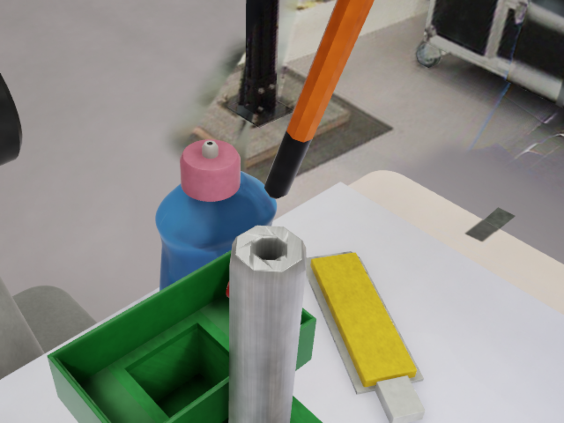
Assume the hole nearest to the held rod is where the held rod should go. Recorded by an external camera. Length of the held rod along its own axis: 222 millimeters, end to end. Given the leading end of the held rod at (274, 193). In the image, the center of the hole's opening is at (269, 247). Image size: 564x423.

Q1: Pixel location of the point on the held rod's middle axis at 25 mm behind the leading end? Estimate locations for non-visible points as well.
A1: (297, 137)
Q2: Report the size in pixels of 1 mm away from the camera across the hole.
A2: 2.1
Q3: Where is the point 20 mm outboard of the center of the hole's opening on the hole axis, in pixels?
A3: (271, 197)
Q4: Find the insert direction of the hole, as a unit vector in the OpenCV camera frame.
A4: [-0.05, 0.77, 0.63]
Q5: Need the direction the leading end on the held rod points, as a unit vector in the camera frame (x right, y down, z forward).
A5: [-0.25, 0.56, 0.79]
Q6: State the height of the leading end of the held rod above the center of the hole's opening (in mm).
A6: 22.0
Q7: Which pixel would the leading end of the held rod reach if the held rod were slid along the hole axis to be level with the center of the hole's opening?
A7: (270, 248)
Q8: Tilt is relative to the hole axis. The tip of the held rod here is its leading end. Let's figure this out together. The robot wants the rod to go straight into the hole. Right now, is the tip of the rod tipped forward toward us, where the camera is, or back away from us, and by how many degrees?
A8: Back away from us, 15 degrees.
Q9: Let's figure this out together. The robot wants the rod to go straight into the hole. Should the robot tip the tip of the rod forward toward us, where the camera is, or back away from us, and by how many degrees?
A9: Forward toward us, 15 degrees.
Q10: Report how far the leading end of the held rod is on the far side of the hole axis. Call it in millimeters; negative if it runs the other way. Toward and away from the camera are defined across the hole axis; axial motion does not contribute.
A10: -0.7
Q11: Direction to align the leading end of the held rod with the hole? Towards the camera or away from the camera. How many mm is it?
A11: 0.7 mm away
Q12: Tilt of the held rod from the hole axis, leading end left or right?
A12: Left
